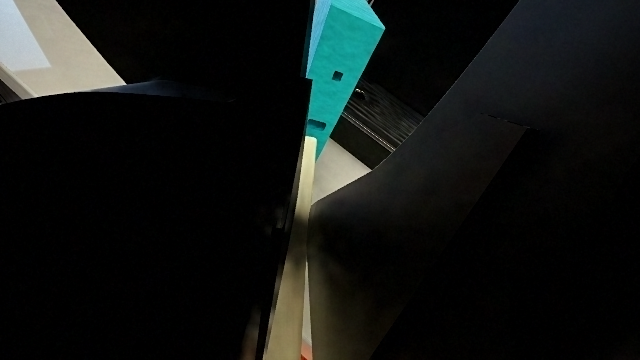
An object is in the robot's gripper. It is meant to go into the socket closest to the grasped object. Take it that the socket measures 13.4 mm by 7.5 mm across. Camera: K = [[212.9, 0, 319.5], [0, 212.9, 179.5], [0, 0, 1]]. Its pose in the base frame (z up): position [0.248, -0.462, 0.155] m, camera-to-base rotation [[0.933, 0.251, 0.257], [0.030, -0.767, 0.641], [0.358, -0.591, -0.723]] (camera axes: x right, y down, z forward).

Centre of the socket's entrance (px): (316, 125)
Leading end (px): (309, 137)
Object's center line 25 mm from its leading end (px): (306, 167)
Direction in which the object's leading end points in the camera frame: [0.05, -0.80, 0.60]
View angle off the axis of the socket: 38°
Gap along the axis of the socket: 13 mm
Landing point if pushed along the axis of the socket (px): (309, 125)
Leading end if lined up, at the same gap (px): (317, 137)

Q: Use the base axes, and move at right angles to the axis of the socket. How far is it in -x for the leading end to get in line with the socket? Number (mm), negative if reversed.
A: -4

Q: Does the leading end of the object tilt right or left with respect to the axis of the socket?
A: Right

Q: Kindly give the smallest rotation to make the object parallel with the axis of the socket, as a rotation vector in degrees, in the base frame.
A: [-4, 0, 5]
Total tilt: 6°
